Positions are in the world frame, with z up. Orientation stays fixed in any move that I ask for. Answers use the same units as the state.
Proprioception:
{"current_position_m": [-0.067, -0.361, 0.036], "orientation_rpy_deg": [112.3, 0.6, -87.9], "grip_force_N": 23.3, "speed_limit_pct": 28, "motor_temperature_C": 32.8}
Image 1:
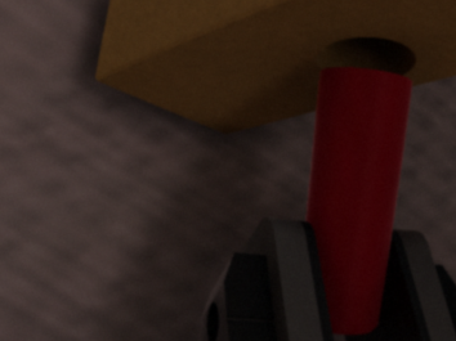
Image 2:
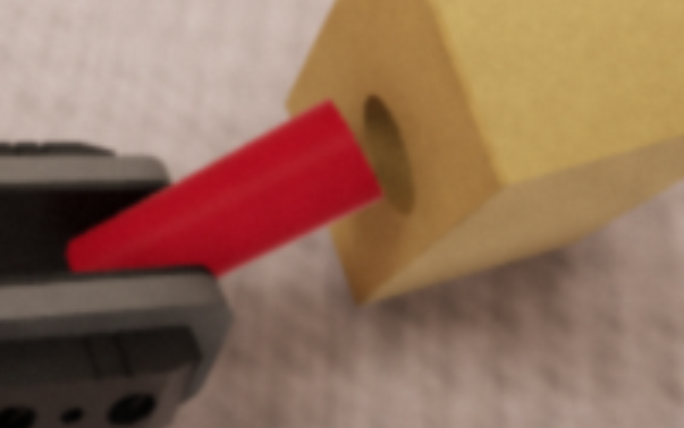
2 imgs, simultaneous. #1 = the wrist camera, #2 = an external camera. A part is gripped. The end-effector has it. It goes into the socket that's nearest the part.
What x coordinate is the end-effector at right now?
-0.067
